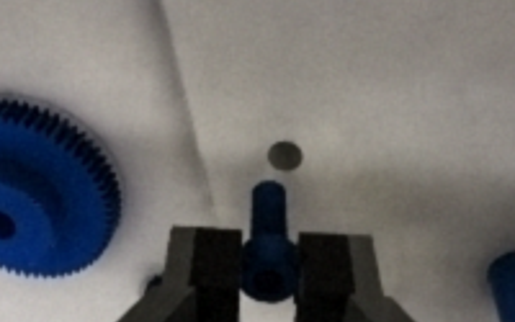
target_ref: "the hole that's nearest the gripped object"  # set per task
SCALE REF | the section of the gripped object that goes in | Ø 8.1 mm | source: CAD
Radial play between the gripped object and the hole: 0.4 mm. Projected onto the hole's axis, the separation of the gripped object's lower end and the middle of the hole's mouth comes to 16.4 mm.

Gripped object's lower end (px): (268, 193)
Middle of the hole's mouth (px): (284, 156)
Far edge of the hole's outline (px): (282, 170)
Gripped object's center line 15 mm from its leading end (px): (269, 237)
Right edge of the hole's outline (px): (302, 159)
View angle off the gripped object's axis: 40°
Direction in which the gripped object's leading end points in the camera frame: [0.05, -0.60, 0.80]
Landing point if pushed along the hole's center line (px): (275, 156)

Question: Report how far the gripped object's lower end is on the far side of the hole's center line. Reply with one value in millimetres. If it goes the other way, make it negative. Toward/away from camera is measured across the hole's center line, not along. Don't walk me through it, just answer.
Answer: 0

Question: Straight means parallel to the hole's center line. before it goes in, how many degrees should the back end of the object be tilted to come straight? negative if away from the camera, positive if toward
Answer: +3°

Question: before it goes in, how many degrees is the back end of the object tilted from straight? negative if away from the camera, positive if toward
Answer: -3°

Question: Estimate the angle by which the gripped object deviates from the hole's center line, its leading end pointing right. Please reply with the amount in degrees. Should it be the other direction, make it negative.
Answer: -7
